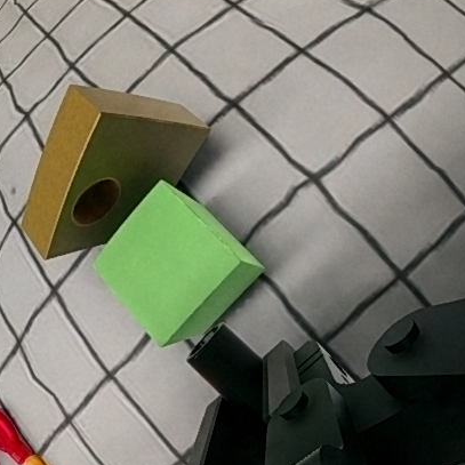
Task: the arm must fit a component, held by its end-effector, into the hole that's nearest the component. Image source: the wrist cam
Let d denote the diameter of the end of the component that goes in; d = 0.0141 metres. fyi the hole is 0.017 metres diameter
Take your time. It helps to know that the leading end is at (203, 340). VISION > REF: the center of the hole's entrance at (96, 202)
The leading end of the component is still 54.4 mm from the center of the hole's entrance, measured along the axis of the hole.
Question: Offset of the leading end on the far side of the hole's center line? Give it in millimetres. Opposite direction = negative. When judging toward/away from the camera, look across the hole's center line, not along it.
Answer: -4.5

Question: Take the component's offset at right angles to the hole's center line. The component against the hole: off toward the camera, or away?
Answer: toward the camera

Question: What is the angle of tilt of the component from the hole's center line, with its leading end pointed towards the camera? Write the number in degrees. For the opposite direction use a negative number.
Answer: 15

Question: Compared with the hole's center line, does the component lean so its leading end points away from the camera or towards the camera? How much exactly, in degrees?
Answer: Towards, 15°

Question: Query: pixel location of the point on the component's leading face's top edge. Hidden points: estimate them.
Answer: (223, 321)

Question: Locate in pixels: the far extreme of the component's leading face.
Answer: (202, 338)

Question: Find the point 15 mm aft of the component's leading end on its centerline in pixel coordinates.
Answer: (246, 381)

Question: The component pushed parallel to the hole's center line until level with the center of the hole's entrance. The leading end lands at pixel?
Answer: (81, 204)

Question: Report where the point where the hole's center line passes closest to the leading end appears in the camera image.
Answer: (216, 331)
